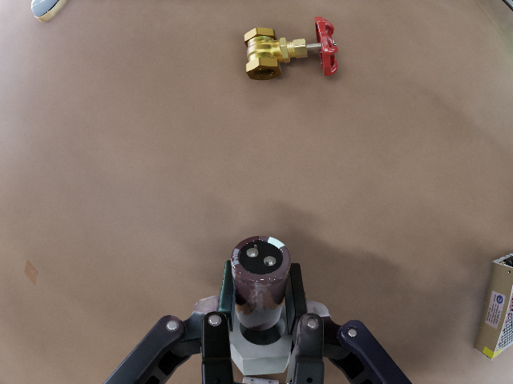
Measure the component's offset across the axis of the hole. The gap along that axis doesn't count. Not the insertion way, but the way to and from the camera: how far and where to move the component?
5.7 mm closer to the camera
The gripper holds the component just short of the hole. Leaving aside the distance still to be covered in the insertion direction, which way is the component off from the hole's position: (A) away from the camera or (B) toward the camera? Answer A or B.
A
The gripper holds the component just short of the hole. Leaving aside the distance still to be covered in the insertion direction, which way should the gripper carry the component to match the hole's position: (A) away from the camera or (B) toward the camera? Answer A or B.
B
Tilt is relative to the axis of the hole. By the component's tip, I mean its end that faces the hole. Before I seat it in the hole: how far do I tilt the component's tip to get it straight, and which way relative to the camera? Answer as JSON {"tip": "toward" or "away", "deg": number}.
{"tip": "toward", "deg": 8}
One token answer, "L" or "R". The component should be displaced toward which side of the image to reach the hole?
R
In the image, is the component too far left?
Yes
